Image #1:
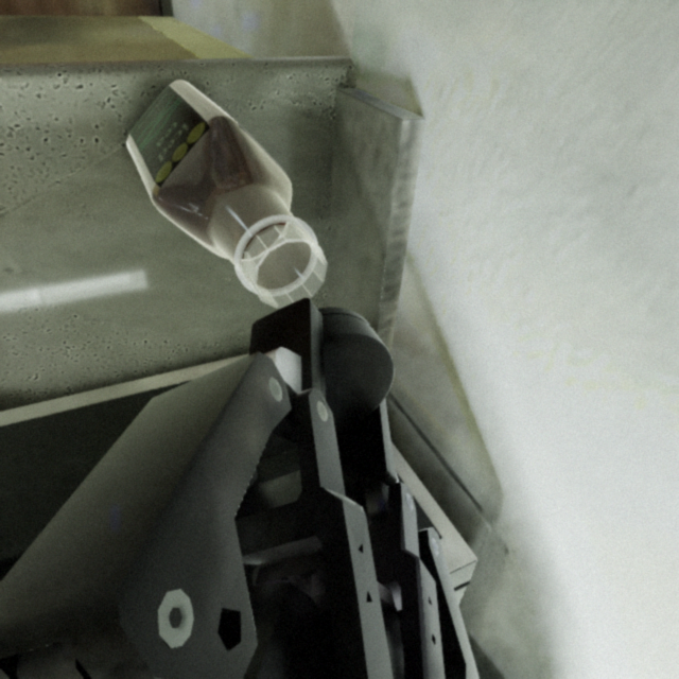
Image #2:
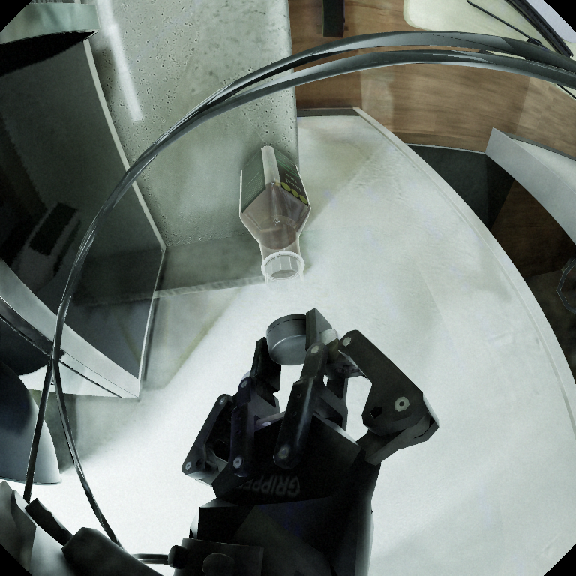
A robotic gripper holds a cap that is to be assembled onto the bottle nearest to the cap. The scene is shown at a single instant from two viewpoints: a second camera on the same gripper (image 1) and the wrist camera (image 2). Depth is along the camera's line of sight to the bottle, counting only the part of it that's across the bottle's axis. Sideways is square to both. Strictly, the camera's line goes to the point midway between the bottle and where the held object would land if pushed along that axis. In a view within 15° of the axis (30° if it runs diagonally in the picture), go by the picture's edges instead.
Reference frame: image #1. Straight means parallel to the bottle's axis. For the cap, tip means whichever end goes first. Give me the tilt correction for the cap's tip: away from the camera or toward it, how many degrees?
Toward the camera, 6.1°
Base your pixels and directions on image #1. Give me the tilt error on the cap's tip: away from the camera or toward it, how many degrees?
Away from the camera, 6.1°
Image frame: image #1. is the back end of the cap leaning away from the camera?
no
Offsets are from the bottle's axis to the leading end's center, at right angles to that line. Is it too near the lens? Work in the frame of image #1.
Yes
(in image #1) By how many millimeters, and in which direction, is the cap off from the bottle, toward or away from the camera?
5.7 mm toward the camera
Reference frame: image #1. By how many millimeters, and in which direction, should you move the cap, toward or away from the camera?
5.7 mm away from the camera
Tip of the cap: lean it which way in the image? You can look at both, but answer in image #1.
Left
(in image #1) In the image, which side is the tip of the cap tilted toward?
Right
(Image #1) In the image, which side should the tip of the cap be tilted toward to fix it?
Left
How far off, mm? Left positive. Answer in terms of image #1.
9.5 mm
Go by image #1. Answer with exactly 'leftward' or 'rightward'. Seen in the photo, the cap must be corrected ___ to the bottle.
rightward
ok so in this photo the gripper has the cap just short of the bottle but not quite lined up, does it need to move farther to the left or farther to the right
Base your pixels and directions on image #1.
farther to the right
